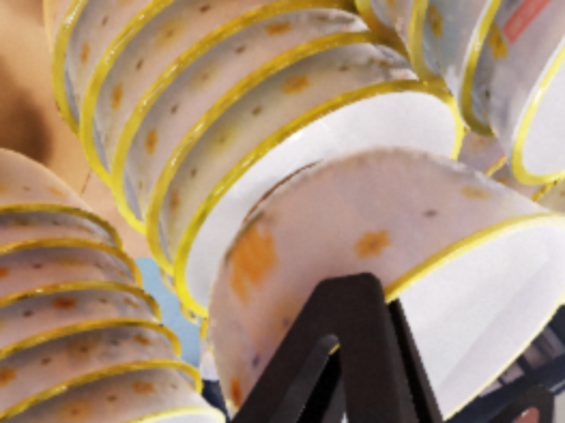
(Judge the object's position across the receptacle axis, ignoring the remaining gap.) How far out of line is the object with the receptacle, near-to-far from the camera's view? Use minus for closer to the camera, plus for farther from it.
-15.0 mm
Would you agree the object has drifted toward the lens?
Yes
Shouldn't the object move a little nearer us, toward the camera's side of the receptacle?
No
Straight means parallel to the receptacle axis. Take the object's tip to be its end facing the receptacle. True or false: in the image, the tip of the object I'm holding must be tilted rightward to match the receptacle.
True
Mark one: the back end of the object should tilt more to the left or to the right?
left
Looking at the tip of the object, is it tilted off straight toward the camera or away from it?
Away
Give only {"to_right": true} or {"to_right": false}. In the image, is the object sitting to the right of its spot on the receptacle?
{"to_right": false}
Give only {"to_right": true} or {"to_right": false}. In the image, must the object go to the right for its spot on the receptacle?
{"to_right": true}
